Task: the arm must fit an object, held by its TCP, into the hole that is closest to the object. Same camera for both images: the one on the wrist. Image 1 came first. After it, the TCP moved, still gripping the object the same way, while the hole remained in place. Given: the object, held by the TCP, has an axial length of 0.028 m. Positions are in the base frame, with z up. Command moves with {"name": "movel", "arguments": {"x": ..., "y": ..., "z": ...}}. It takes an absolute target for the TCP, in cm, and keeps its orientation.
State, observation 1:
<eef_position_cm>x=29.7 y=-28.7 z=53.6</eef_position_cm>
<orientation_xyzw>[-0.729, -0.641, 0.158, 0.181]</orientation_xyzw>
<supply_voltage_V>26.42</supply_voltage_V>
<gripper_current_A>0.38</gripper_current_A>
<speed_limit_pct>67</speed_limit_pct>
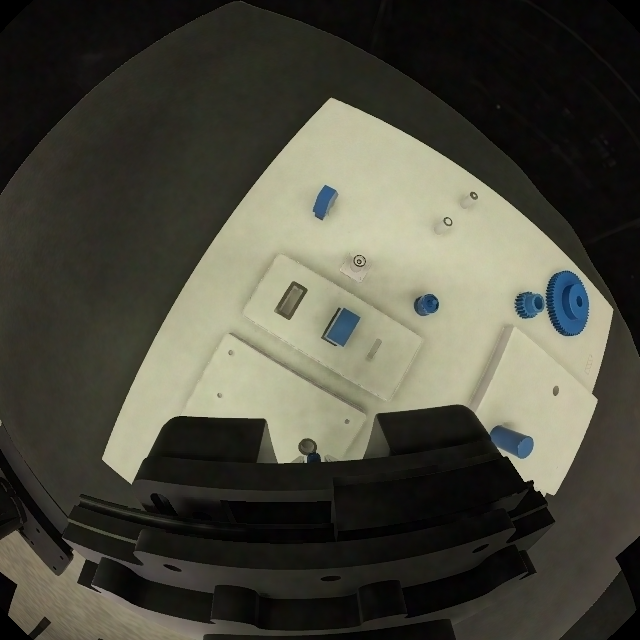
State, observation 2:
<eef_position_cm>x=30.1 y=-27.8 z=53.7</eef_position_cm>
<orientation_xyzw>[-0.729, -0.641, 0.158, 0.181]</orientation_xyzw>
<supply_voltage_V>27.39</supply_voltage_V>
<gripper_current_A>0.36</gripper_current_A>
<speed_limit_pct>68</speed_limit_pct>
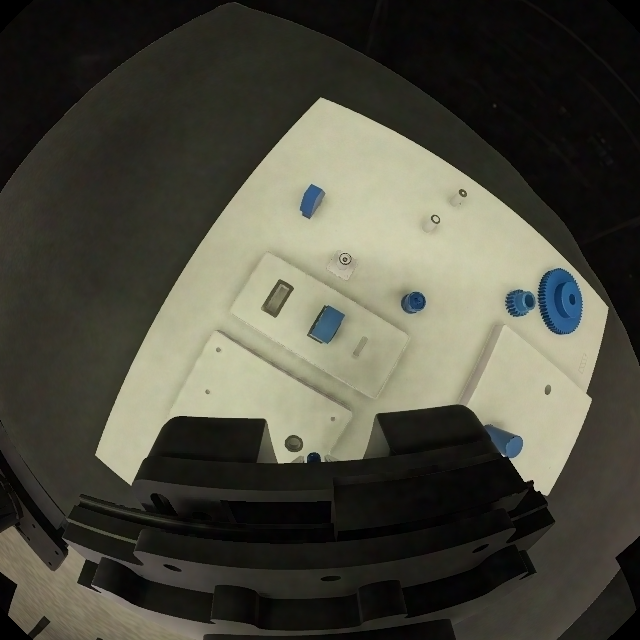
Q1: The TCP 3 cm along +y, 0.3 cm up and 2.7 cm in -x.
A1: {"name": "movel", "arguments": {"x": 27.4, "y": -24.8, "z": 54.0}}
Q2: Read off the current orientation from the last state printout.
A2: [-0.729, -0.641, 0.158, 0.181]
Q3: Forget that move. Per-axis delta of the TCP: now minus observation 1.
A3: x=0.4 y=0.9 z=0.1
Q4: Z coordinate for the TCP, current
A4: 53.7 cm
